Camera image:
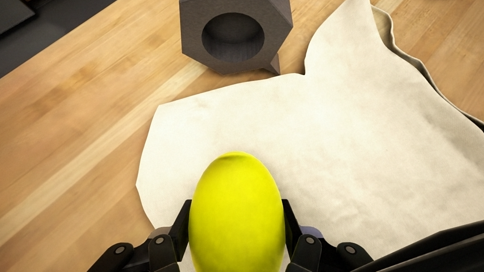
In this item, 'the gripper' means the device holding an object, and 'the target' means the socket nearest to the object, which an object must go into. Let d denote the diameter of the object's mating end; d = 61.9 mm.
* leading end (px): (235, 151)
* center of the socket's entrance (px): (233, 41)
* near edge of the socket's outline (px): (232, 12)
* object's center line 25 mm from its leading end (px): (236, 182)
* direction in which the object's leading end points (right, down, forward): [-0.03, -0.98, 0.20]
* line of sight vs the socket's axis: 46°
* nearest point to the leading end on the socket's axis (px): (235, 151)
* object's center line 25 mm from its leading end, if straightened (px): (235, 182)
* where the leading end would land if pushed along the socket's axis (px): (233, 41)
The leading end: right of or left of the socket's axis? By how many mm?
0.0 mm
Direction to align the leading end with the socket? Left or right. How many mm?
0.0 mm
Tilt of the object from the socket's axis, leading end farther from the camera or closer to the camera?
closer
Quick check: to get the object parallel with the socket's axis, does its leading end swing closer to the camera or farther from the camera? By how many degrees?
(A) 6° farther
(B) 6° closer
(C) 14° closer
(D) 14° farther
A
